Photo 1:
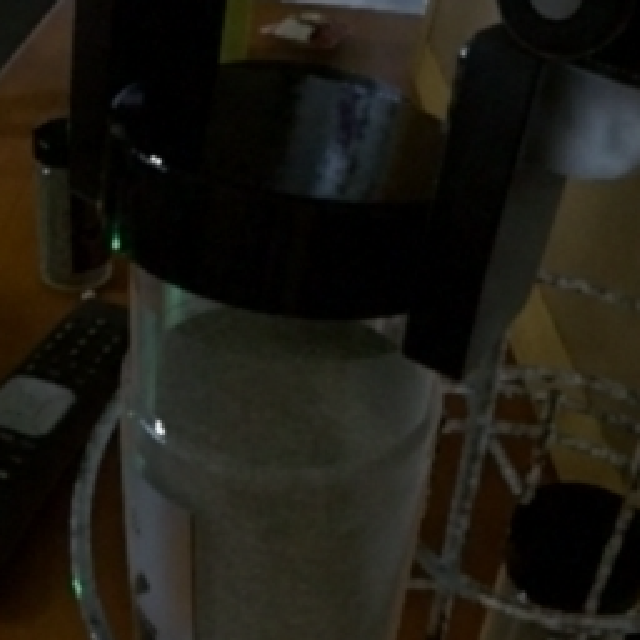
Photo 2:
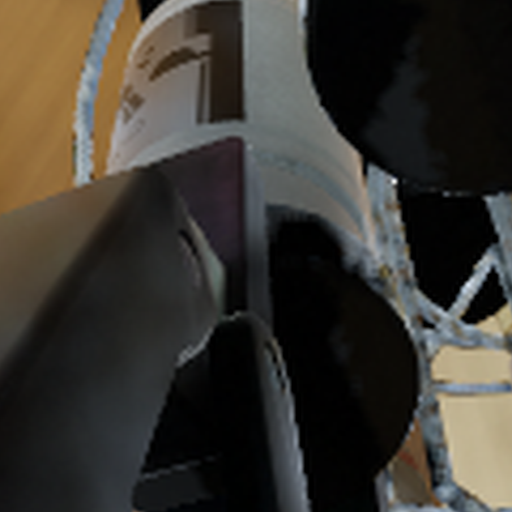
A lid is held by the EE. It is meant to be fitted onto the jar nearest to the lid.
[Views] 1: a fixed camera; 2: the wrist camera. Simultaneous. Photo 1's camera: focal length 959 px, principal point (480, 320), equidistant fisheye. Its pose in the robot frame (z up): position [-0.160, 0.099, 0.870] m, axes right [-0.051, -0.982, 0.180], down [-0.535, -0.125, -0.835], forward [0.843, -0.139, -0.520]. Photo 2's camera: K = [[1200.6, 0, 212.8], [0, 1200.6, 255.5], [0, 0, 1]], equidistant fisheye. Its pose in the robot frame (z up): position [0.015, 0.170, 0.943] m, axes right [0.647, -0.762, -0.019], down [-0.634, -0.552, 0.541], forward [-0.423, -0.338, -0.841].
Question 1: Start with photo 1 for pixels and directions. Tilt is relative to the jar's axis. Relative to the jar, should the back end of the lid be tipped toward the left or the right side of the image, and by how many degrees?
Toward the left side, 4 degrees

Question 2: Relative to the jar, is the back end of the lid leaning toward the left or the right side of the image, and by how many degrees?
Toward the right side, 4 degrees

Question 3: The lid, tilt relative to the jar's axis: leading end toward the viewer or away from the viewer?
Toward

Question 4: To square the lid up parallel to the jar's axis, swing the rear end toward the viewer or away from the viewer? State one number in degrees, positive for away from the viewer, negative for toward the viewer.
-3

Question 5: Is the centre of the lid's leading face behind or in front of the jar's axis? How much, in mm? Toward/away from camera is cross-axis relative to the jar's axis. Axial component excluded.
Behind, 2 mm

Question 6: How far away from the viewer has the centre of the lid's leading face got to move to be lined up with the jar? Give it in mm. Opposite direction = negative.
-2

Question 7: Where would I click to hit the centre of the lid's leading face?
(286, 224)

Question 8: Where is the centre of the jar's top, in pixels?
(283, 366)

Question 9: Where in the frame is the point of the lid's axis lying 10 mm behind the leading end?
(300, 146)

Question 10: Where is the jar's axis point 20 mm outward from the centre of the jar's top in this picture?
(296, 228)

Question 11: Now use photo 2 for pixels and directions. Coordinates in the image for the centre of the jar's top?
(235, 280)

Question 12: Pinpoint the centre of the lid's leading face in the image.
(235, 348)

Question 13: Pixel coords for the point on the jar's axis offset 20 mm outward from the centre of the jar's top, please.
(234, 364)

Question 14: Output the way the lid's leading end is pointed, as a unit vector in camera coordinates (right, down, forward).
[-0.08, -0.54, 0.84]

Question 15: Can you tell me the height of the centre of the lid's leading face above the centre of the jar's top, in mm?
19 mm

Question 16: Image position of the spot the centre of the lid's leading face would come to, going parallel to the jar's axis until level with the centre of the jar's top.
(236, 268)

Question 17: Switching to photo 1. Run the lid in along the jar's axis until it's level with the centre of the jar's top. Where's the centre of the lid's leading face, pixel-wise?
(275, 357)
